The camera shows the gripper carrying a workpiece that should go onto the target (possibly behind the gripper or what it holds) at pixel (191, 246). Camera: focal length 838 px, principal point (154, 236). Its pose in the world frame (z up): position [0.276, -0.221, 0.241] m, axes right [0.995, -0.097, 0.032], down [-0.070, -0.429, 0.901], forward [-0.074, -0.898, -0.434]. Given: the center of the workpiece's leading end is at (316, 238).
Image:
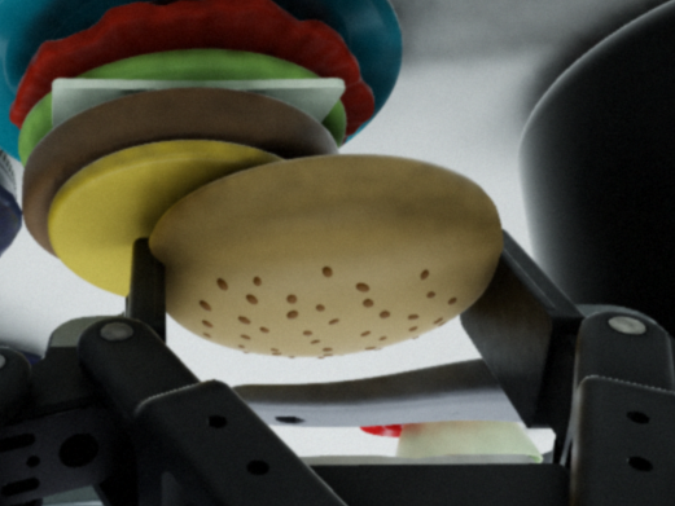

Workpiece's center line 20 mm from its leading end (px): (327, 333)
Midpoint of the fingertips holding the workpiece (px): (310, 263)
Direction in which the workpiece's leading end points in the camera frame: [-0.02, -0.90, 0.44]
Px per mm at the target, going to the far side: 2.0
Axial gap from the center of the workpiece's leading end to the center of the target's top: 3.0 mm
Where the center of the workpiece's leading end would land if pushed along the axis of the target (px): (314, 224)
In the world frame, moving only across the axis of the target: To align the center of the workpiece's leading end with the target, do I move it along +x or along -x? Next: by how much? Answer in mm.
-x, 25.1 mm
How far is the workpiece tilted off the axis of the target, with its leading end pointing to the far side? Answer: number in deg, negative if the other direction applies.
0
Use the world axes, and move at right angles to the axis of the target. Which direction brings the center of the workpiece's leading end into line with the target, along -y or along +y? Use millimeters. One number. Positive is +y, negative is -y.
-6.6
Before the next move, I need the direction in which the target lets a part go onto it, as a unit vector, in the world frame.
[0.00, 0.00, -1.00]
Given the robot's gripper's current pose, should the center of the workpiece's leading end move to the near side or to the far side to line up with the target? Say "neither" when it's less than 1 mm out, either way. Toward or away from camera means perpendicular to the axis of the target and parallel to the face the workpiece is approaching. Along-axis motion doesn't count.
Far side
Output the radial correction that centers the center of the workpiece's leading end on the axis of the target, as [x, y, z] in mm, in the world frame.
[-25.1, -6.6, 0.0]
